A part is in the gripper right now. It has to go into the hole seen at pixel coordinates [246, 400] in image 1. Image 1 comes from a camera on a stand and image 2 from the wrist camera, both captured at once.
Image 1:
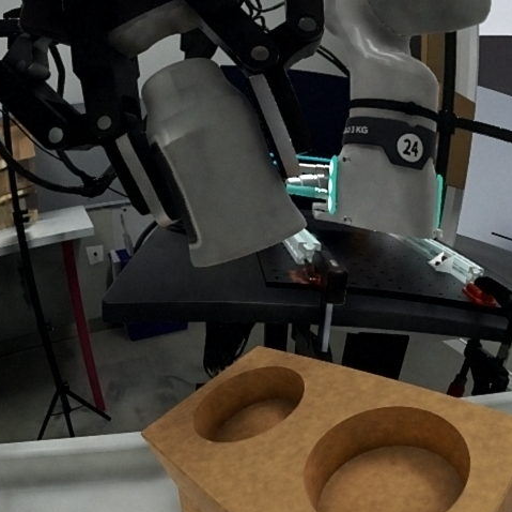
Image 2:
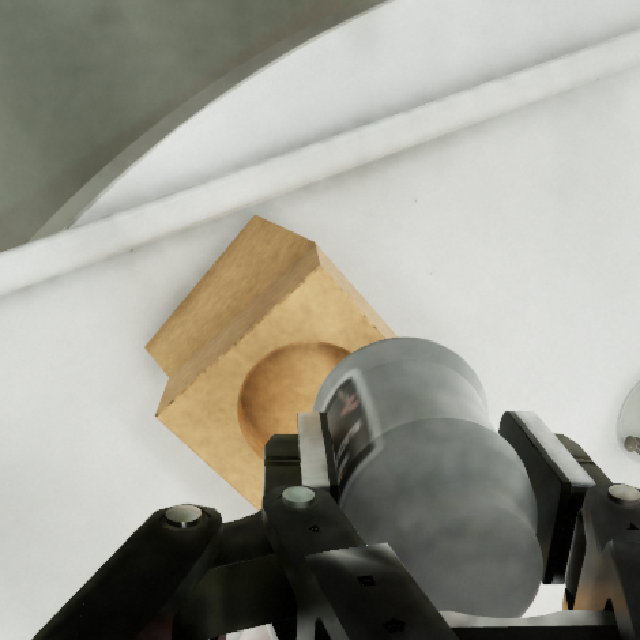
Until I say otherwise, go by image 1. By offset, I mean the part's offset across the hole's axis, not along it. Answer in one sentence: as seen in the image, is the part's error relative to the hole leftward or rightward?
Its error is rightward.

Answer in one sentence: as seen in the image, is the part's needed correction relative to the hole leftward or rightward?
Its needed correction is leftward.

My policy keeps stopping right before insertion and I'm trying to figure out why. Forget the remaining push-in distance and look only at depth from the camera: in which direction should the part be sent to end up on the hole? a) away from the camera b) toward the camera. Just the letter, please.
b
